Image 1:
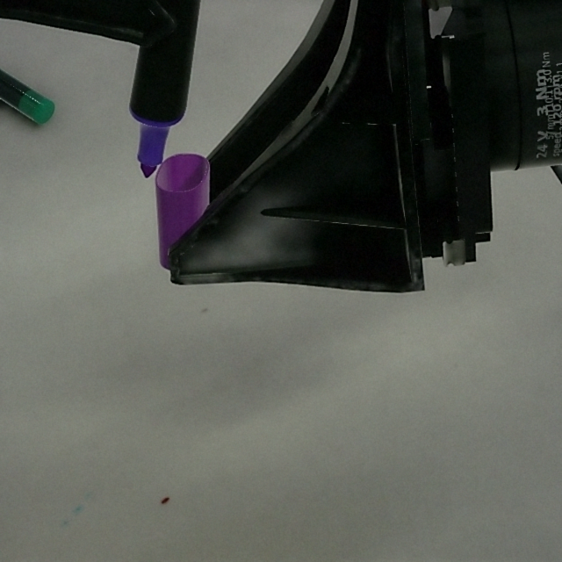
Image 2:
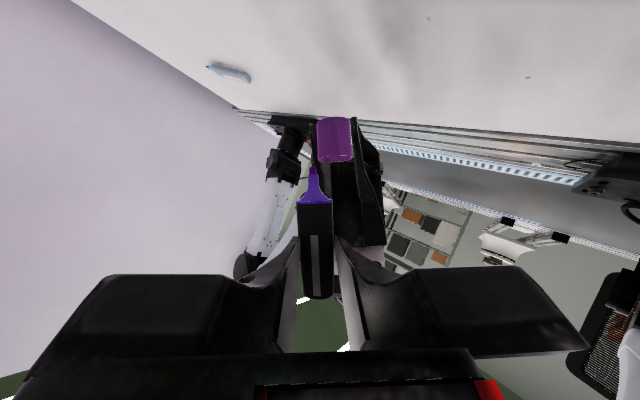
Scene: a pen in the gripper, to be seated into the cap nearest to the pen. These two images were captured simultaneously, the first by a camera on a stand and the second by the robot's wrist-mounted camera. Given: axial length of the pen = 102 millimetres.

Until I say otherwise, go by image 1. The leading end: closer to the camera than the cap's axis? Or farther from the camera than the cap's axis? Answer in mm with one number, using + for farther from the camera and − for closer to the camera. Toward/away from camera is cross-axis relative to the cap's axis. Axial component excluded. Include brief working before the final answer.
Image 1: leading end at (146, 178), cap at (182, 172)
Image 2: leading end at (312, 165), cap at (335, 159)
Let g be the gap along the axis, d the offset away from image 1's camera, and s the offset to the right in image 1
s ≈ -11.3 mm
In image 1 it looks -1.6 mm out along the axis: 0.88 g + 0.47 d + 0.01 s = -1.6
In image 2 it looks -16.9 mm across the axis (right is positive): 0.98 d + 0.18 s = -16.9
Solving: g = 6.4 mm, d = -15.2 mm
Final answer: -15.2
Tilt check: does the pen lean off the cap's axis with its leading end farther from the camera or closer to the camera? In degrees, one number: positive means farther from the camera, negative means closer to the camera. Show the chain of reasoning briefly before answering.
If it were straight, the pen would be seen about 62° from end-on
It's seen about 59° from end-on
Its back end leans 62 - 59 = 3° closer to the camera, so its leading end points farther from the camera
Final answer: 3
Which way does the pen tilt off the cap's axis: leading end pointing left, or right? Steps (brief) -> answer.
Leading end at (146, 178)
50 mm back along its center line: (169, 33)
If it were straight, that would be at (140, 27)
The difference has a component of 28.6 px right
At about 3.41 px/mm, that's 28.6 / 3.41 = 8.4 mm
Its back end leans asin(8.4 / 50) = 10° that way, so its leading end points left
Final answer: Left
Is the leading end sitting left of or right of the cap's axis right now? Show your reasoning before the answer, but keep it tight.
Leading end at (146, 178), cap at (182, 172)
Gap along the axis ≈ 6.2 mm
Pushed straight in, it lands at (147, 195)
Its miss has a component of 35.7 px left
Scale that way ≈ 3.17 px/mm
Offset = 35.7 / 3.17 = 11.3 mm
Final answer: Left
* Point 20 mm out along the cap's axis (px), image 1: (180, 115)
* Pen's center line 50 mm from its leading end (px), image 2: (315, 231)
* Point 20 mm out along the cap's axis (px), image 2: (336, 184)
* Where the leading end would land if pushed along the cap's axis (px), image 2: (312, 157)
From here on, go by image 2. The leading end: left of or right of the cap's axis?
Left
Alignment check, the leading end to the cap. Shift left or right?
Right
